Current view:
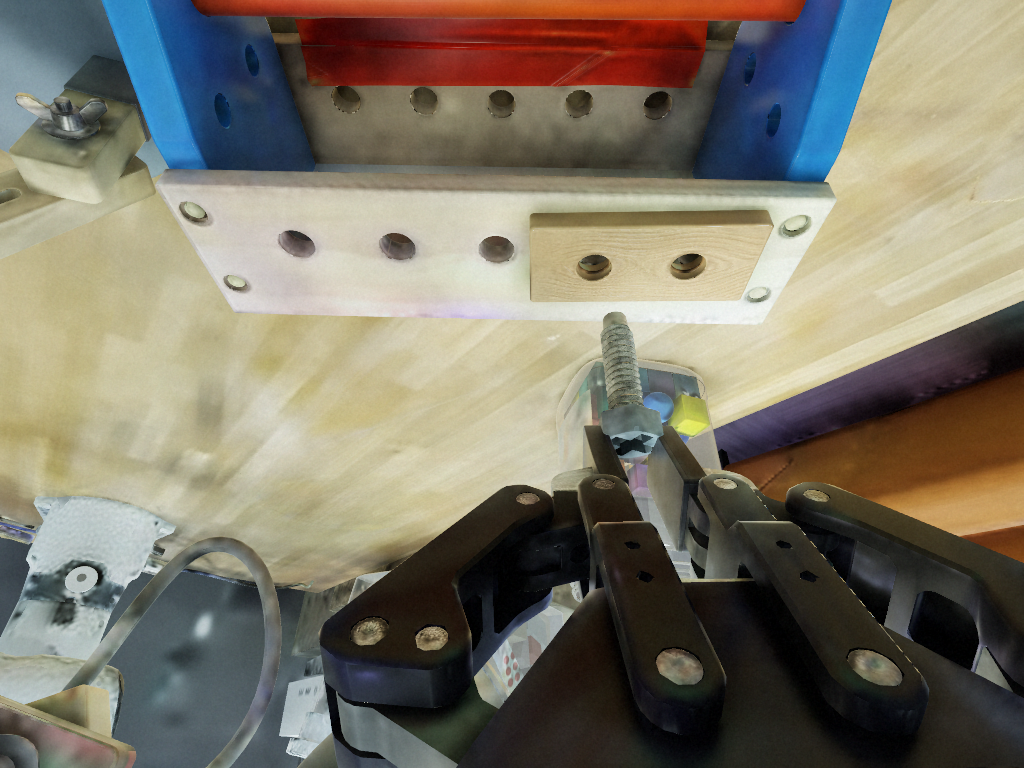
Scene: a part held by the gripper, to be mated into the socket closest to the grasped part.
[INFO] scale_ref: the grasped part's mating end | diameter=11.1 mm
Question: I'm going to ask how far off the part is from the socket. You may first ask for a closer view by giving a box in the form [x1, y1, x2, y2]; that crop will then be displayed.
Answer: [510, 210, 720, 420]
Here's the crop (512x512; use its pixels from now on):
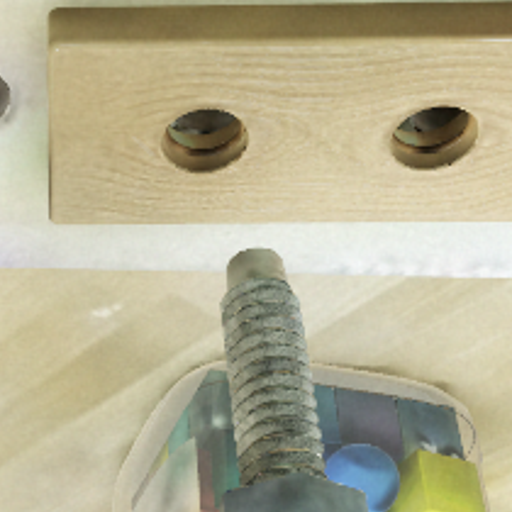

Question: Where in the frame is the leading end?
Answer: (254, 263)

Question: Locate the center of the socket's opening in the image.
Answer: (204, 142)

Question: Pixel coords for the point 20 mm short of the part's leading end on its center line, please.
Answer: (268, 374)

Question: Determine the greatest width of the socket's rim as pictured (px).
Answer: 86

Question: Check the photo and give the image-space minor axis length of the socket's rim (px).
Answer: 61

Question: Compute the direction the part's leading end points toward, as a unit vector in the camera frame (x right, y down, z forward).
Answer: [0.00, -0.84, 0.55]

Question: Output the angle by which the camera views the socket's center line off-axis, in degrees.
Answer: 44

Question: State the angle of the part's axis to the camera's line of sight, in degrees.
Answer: 51

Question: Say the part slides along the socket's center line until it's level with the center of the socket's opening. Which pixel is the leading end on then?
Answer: (239, 130)

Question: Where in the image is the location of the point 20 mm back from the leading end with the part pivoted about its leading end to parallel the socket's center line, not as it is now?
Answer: (266, 373)

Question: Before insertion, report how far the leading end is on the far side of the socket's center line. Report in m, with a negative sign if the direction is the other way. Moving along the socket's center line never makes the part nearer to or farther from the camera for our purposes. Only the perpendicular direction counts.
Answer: -0.001
